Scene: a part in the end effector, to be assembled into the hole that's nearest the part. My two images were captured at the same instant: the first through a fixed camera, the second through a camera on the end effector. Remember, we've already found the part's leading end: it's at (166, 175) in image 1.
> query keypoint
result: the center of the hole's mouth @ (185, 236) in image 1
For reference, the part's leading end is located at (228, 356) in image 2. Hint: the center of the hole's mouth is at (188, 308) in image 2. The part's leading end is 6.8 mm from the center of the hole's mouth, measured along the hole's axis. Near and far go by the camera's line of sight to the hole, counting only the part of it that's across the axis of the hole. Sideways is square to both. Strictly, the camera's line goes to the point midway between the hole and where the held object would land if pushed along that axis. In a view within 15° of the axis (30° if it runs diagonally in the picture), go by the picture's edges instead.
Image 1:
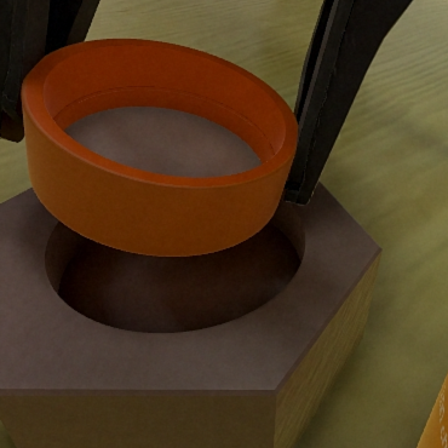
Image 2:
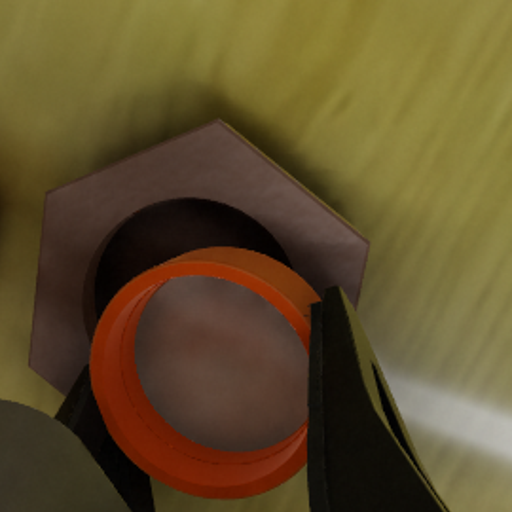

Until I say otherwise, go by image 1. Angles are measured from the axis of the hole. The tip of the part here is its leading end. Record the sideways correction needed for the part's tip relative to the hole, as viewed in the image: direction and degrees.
Right, 10.6°
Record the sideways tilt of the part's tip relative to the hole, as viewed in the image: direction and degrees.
Left, 10.6°
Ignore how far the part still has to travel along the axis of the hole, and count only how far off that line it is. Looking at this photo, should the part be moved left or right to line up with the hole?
It should be moved right.
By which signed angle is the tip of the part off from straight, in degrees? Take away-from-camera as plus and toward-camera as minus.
+5.4°
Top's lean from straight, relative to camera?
5.4° toward the camera.
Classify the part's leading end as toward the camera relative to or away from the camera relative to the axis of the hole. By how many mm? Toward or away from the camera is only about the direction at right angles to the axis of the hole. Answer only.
away, 13.2 mm
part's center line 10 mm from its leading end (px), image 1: (171, 138)
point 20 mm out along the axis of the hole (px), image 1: (176, 157)
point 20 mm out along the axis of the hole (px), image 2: (175, 329)
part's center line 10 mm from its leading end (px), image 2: (215, 370)
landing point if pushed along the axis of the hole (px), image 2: (230, 348)
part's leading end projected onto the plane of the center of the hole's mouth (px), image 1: (169, 199)
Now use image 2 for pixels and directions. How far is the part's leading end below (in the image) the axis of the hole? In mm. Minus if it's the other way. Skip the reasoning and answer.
+9.1
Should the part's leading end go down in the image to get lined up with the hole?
no
